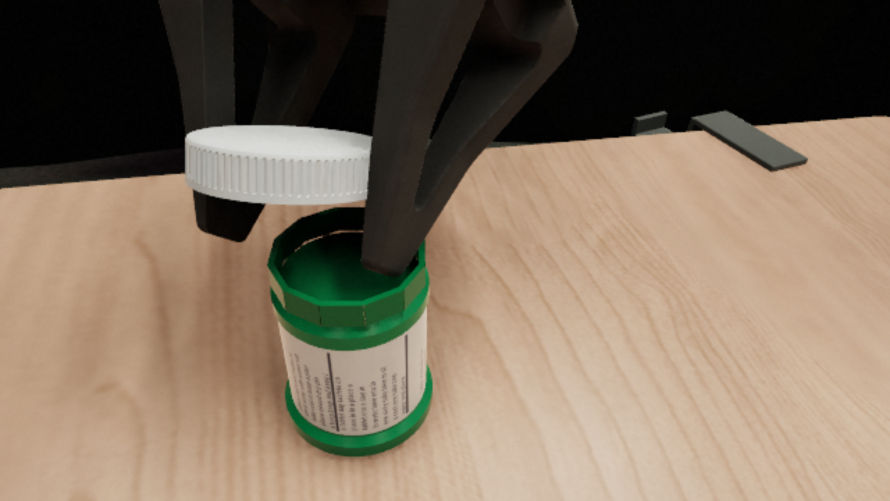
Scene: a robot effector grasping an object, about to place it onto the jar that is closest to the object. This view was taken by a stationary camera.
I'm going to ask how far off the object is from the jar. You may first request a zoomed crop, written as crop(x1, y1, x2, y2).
crop(50, 10, 450, 410)
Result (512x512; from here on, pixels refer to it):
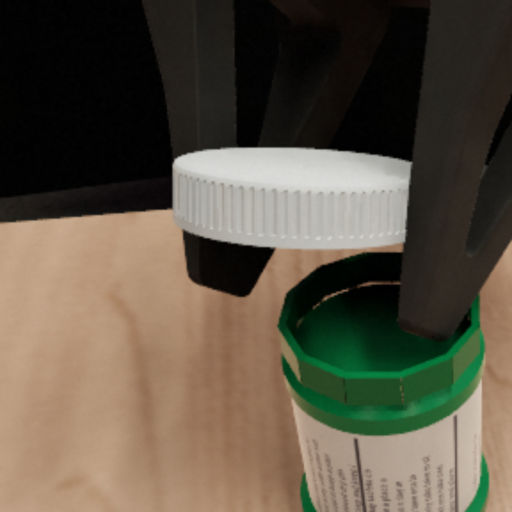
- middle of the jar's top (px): [381, 309]
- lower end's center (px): [306, 220]
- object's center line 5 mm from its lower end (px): [306, 190]
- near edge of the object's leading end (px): [312, 249]
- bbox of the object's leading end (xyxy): [173, 197, 430, 249]
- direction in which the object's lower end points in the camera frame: [-0.08, 0.95, 0.29]
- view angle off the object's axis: 78°
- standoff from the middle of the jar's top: 16.0 mm
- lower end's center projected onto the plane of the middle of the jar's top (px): [317, 296]
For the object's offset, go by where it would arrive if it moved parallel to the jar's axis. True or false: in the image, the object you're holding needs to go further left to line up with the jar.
False
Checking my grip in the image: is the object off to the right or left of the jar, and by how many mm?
Left, 10.8 mm
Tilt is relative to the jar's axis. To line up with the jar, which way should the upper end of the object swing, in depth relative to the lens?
Toward the lens
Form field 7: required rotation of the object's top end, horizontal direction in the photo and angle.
Left, 8°
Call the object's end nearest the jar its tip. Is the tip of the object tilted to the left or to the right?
The tip is tilted to the left.
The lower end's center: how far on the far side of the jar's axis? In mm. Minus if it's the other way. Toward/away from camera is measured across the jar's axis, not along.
5.7
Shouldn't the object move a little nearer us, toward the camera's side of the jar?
Yes
